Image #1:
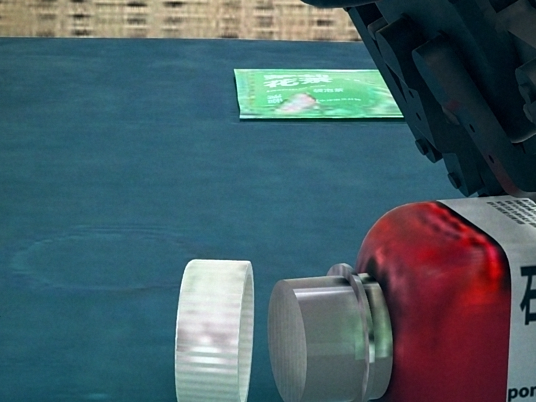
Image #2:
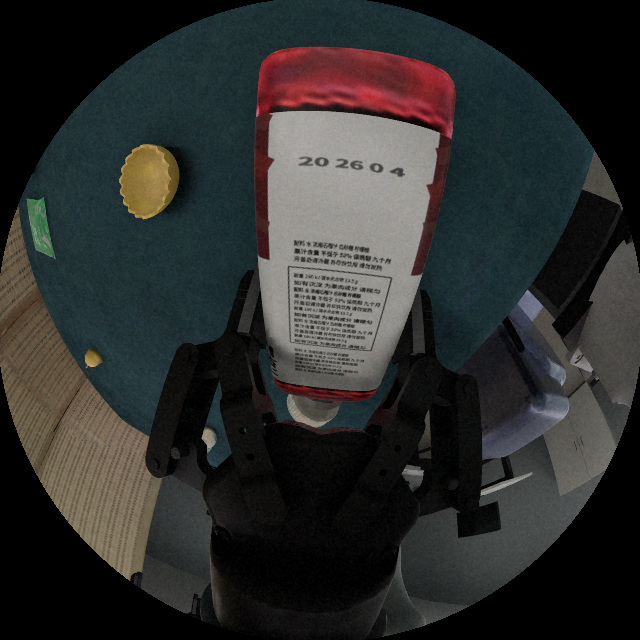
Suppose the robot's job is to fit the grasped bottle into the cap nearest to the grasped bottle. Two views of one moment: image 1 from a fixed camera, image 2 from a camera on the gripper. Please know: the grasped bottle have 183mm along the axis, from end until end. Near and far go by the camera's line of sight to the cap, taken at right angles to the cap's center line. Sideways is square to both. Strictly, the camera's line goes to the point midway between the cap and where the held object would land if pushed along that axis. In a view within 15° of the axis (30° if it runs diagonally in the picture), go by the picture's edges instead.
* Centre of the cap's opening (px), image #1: (246, 338)
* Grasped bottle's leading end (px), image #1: (286, 343)
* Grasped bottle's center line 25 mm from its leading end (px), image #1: (377, 335)
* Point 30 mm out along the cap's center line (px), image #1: (361, 344)
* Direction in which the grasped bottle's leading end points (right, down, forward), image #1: [-0.95, 0.06, -0.29]
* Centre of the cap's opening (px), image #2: (317, 398)
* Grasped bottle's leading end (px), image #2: (323, 391)
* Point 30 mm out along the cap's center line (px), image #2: (336, 379)
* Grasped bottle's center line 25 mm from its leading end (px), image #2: (325, 370)
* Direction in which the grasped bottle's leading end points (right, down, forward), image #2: [-0.06, 0.78, 0.63]
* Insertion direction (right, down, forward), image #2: [-0.44, 0.68, 0.59]
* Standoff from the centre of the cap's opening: 10.5 mm
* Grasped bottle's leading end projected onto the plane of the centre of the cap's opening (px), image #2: (317, 397)
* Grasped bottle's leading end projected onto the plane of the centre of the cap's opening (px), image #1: (246, 341)

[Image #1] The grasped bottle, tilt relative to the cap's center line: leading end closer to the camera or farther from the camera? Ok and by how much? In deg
22 deg closer

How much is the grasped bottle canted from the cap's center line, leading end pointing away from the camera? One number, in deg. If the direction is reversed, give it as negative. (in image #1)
-22

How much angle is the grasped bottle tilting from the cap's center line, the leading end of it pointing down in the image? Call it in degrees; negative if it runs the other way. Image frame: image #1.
8
